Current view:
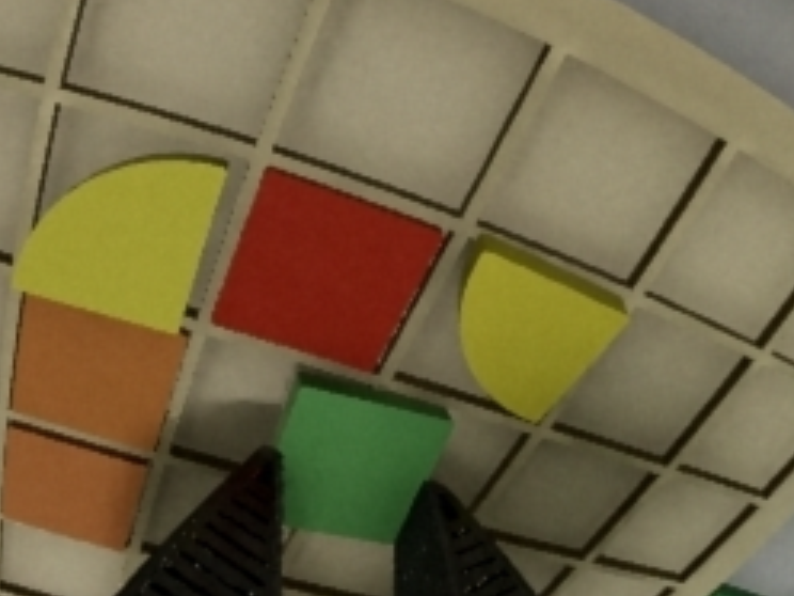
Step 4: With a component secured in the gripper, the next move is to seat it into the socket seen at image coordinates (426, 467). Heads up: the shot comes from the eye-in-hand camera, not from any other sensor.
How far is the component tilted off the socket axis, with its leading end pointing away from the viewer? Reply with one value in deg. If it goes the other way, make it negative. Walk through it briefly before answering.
Leading end at (346, 456)
10 mm back along its center line: (358, 492)
If it were straight, that would be at (347, 500)
The difference has a component of 5.9 px toward the viewer
At about 4.37 px/mm, that's 5.9 / 4.37 = 1.4 mm
Its back end leans asin(1.4 / 10) = 8° that way, so its leading end points away from the viewer
=> 8
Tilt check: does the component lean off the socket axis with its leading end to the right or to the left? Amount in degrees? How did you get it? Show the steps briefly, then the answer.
Leading end at (346, 456)
10 mm back along its center line: (358, 492)
If it were straight, that would be at (347, 500)
The difference has a component of 11.4 px to the right
At about 6.37 px/mm, that's 11.4 / 6.37 = 1.8 mm
Its back end leans asin(1.8 / 10) = 10° that way, so its leading end points to the left
=> left, 10 deg
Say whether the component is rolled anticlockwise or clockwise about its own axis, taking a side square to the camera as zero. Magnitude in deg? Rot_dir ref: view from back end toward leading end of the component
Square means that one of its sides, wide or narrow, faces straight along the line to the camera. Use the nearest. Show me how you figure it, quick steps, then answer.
Across its leading end, its midline runs from (271, 440) to (417, 470)
Square to the camera, that would run from (271, 479) to (422, 432)
So it's rolled about 35° clockwise
=> clockwise, 35 deg
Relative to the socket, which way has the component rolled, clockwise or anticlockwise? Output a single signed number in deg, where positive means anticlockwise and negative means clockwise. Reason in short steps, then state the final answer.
Across its leading end, its midline runs from (271, 440) to (417, 470)
Matched to the socket, that would run from (271, 439) to (417, 471)
So it's rolled about 0°
=> 0
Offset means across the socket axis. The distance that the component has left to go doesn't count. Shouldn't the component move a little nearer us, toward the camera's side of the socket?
No
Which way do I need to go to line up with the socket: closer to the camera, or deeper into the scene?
Deeper into the scene.
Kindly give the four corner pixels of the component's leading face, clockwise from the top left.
(297, 370), (447, 407), (388, 528), (248, 502)
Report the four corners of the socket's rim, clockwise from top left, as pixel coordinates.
(385, 387), (533, 433), (460, 532), (325, 498)
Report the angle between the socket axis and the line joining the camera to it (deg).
45 deg
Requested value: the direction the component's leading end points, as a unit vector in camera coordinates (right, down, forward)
[-0.17, -0.51, 0.84]
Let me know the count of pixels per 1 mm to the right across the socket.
5.6
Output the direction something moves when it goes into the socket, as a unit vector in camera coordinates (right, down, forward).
[0.00, -0.64, 0.77]
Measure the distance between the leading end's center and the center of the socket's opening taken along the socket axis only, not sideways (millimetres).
4.6 mm
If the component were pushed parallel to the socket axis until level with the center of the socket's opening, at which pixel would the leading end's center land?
(346, 437)
